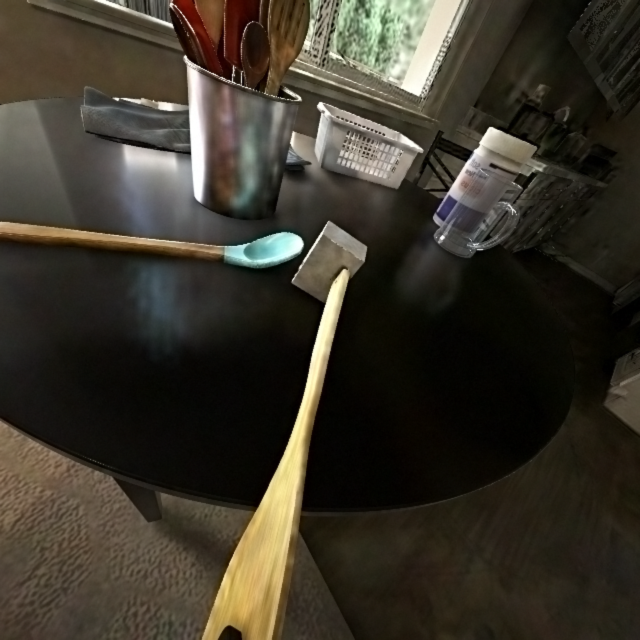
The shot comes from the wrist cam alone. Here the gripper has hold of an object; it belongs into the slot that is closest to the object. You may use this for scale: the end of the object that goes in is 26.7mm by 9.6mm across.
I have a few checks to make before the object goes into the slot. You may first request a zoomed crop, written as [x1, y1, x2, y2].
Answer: [300, 250, 400, 350]
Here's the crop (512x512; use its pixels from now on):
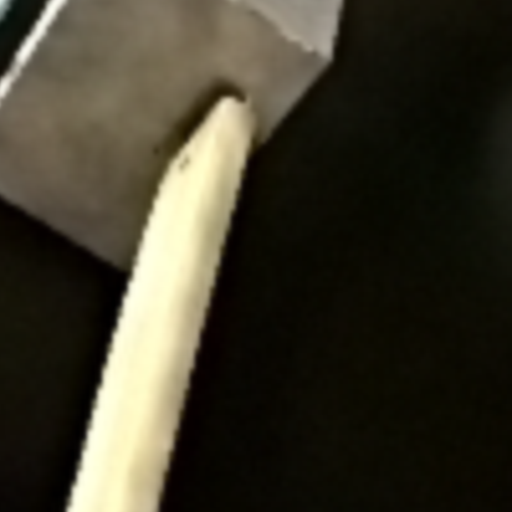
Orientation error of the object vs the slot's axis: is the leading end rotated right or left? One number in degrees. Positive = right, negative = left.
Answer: -1
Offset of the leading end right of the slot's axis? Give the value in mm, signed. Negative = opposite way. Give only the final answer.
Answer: 3
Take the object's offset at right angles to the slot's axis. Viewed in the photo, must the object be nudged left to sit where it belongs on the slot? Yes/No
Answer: Yes
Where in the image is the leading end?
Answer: (211, 142)
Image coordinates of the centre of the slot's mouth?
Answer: (200, 129)
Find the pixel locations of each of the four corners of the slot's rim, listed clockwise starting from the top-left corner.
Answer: (215, 71), (256, 98), (187, 184), (147, 159)
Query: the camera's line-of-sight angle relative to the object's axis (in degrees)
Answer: 33 deg
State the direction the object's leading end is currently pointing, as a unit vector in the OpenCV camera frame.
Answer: [0.20, -0.65, 0.73]
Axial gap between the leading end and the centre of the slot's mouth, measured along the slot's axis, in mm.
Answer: 2 mm
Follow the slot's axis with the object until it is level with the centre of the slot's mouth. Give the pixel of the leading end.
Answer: (212, 139)
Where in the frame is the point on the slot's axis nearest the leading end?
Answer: (199, 133)
